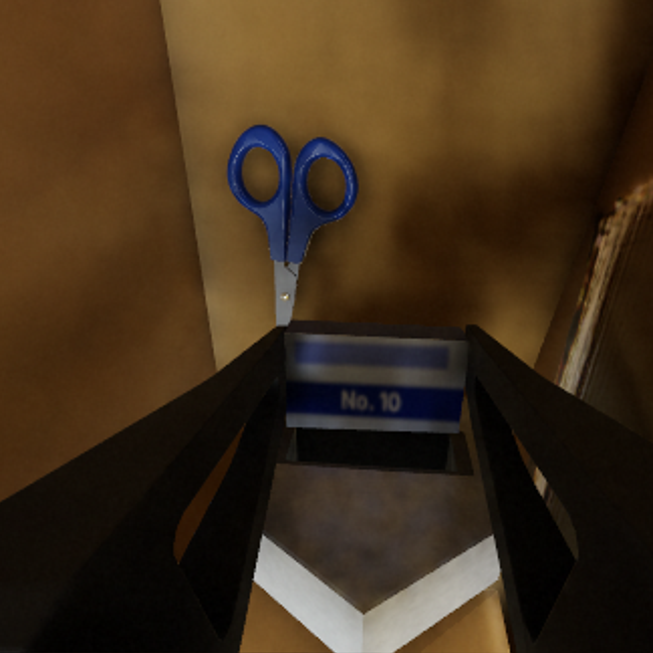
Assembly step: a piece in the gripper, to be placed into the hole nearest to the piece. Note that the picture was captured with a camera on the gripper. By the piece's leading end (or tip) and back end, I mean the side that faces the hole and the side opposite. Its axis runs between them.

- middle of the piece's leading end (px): (372, 418)
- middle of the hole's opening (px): (371, 446)
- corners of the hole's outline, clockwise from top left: (295, 424), (450, 432), (457, 471), (284, 461)
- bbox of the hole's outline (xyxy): [284, 424, 457, 471]
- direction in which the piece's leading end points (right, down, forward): [-0.05, 0.99, 0.11]
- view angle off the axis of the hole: 43.2°
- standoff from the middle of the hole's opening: 13 mm
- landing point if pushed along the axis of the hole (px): (371, 452)
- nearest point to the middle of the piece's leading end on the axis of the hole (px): (373, 413)
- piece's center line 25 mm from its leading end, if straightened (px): (376, 347)

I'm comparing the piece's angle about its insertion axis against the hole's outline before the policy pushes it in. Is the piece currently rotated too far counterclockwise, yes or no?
Yes.

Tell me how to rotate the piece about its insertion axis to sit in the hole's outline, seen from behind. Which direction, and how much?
Clockwise, 1.7 degrees

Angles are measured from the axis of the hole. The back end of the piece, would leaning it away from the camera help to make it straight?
No

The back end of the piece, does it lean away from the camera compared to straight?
Yes

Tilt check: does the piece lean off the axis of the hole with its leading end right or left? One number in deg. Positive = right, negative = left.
0.0
